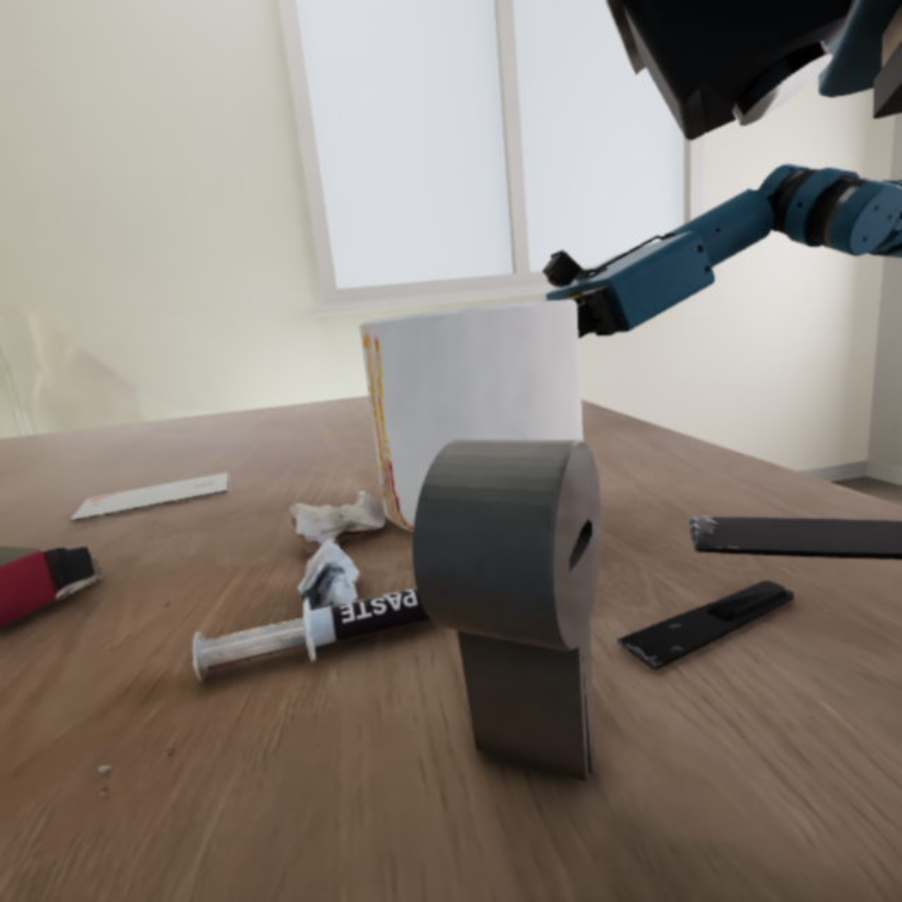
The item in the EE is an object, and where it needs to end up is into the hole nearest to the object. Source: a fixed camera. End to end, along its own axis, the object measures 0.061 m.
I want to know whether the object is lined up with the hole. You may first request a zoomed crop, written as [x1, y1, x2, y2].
[472, 320, 902, 750]
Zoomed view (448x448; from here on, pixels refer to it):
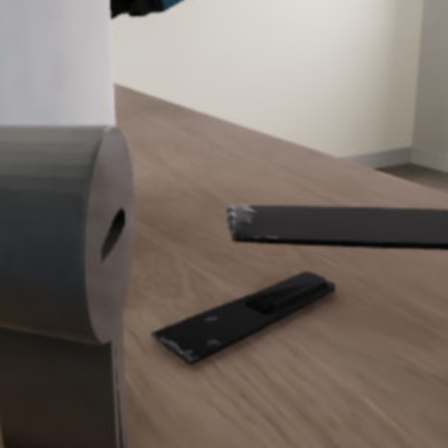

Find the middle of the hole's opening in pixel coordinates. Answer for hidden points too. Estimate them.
(114, 232)

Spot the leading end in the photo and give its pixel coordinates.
(224, 221)

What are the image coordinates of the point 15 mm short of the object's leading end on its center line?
(327, 223)

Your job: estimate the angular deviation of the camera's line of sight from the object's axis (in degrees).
86.0

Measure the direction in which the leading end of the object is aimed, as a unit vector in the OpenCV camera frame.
[-0.88, 0.05, 0.46]

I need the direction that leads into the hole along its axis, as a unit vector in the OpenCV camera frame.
[-0.89, -0.01, 0.45]

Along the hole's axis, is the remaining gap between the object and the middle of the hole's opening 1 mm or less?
No

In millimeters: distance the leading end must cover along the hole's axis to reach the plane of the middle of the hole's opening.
17 mm

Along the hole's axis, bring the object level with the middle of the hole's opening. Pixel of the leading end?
(122, 213)

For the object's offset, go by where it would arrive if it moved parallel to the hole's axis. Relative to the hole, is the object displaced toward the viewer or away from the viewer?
Away from the viewer

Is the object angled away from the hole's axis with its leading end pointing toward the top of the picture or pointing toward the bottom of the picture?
Down

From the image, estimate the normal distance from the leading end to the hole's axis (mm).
7
